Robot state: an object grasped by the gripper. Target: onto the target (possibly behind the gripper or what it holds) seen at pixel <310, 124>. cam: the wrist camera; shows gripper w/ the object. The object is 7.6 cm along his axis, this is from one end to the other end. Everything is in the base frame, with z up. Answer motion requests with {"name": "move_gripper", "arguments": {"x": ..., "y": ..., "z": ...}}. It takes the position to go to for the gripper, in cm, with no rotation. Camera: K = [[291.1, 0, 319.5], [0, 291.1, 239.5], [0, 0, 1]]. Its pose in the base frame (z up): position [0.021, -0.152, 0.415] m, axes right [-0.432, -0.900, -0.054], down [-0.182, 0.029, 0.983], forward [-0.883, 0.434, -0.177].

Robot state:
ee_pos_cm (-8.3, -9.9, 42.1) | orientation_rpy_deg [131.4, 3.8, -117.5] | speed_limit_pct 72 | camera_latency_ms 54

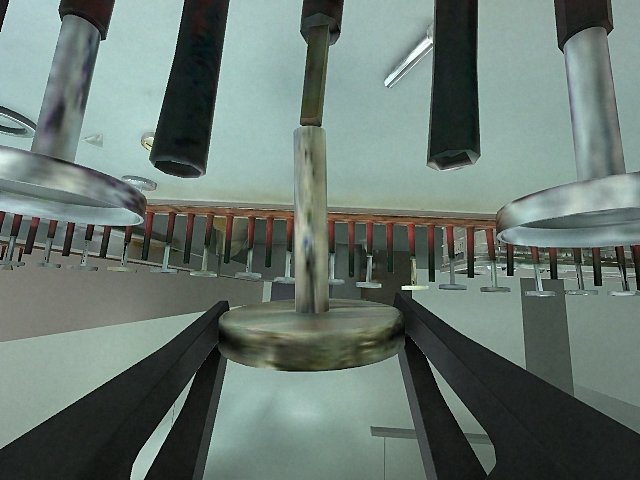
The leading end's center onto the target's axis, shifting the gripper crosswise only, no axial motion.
{"name": "move_gripper", "arguments": {"x": -8.0, "y": -10.1, "z": 42.1}}
